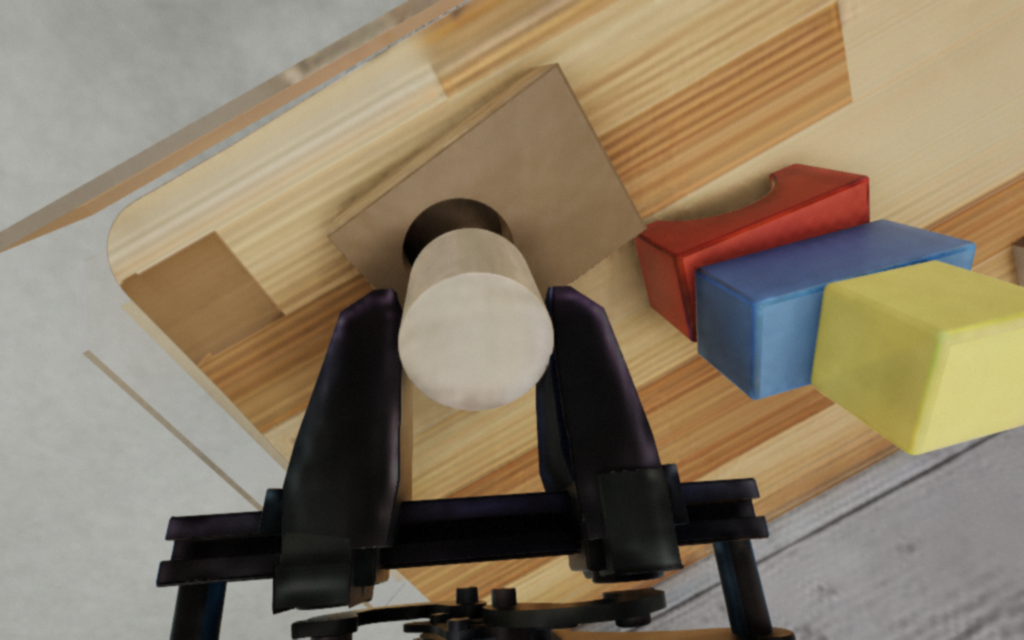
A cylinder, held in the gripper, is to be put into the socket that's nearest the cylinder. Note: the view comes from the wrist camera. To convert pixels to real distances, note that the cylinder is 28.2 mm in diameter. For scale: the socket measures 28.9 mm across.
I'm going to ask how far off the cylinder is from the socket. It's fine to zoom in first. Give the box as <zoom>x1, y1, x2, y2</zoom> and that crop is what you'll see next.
<zoom>380, 180, 600, 400</zoom>
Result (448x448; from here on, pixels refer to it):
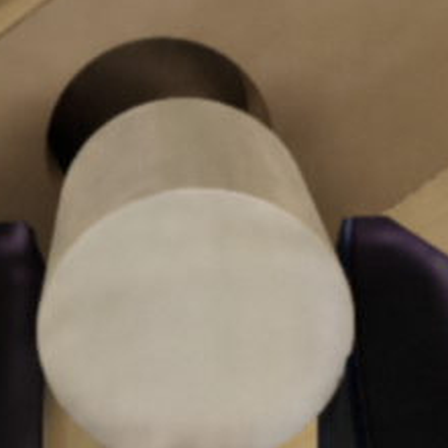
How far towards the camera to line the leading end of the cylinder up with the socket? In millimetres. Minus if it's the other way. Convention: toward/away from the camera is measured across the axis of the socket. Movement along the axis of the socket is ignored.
3
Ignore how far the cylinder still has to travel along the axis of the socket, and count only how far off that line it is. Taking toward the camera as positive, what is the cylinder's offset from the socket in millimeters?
-3 mm
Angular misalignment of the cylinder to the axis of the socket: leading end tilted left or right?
Right
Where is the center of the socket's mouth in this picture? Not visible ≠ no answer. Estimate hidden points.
[162, 153]
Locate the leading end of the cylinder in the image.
[184, 217]
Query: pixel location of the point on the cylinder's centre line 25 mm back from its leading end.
[195, 315]
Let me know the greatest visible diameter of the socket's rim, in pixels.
229 px
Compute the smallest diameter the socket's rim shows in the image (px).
220 px
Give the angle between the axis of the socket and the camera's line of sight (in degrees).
18 degrees
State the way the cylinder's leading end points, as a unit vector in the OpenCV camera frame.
[-0.11, -0.42, 0.90]
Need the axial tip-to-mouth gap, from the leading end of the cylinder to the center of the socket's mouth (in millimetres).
15 mm
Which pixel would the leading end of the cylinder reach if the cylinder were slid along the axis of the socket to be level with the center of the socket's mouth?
[169, 177]
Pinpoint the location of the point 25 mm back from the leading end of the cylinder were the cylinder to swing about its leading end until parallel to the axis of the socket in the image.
[221, 309]
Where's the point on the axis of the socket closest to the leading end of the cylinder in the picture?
[177, 190]
